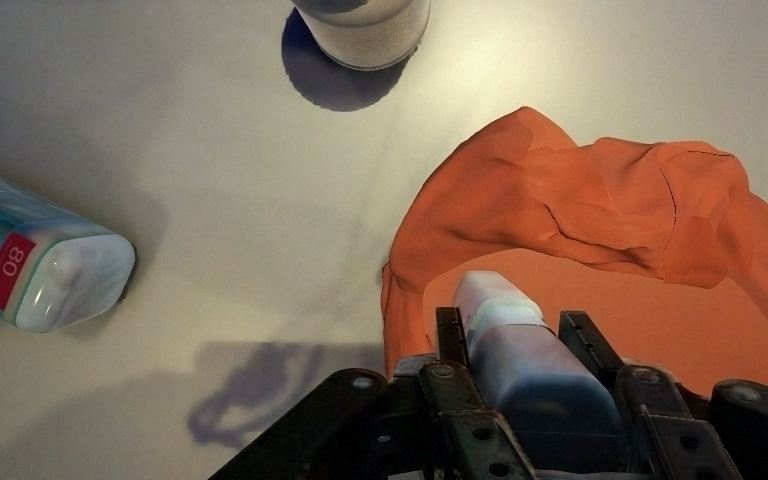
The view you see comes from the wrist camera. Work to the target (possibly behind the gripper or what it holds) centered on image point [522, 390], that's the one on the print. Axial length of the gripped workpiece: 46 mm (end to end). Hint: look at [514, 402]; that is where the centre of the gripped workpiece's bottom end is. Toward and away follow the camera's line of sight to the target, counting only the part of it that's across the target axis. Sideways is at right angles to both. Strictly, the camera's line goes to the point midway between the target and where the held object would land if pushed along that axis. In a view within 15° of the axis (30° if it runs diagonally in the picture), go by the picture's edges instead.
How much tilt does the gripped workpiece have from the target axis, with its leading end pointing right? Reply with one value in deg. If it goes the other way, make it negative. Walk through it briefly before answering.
Leading end at [514, 402]
30 mm back along its center line: [538, 451]
If it were straight, that would be at [538, 451]
The difference has a component of 0.5 px right
At about 4.37 px/mm, that's 0.5 / 4.37 = 0.1 mm
Its back end leans asin(0.1 / 30) = 0° that way
=> 0
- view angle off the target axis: 22 degrees
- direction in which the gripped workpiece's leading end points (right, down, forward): [0.05, -0.08, 1.00]
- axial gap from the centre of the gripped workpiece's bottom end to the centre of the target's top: 5.6 mm
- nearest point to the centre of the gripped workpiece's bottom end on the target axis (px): [526, 397]
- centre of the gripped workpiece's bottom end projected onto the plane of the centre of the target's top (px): [510, 395]
